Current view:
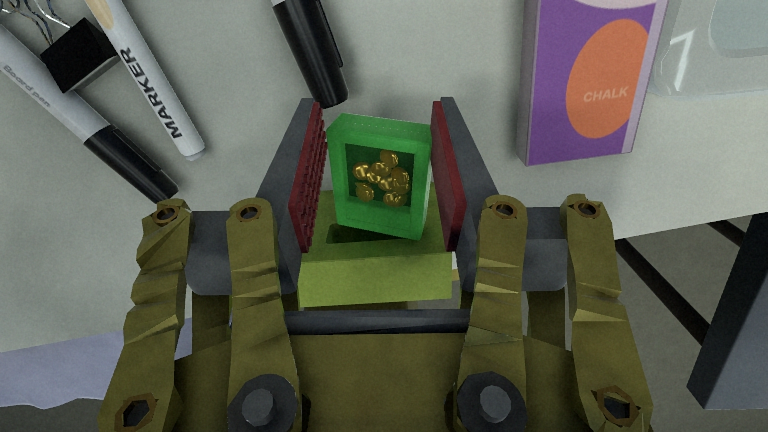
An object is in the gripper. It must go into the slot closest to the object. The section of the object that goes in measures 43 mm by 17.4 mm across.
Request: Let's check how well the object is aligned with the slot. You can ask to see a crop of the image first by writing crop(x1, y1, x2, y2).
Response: crop(270, 80, 480, 290)
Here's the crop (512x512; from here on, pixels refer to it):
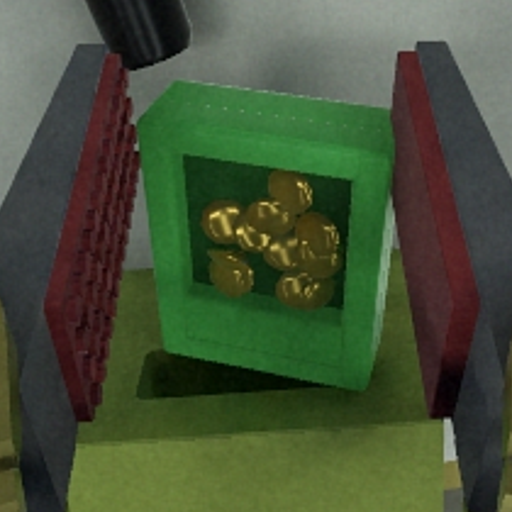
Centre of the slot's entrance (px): [242, 366]
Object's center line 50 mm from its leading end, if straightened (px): [245, 114]
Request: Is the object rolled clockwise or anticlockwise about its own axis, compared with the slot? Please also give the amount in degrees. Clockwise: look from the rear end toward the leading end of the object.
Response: Clockwise, 16°
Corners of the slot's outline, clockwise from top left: [146, 350], [343, 335], [348, 385], [134, 400]
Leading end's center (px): [272, 347]
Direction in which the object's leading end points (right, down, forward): [0.00, 0.74, 0.68]
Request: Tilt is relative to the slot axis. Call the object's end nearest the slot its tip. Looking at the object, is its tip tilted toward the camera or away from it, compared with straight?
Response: away
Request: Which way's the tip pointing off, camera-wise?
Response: Away from the camera.
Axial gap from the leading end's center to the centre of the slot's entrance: 4 mm
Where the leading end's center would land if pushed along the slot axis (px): [274, 364]
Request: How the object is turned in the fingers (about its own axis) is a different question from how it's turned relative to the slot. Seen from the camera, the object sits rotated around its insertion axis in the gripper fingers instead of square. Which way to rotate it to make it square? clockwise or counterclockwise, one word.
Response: counterclockwise
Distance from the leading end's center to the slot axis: 7 mm
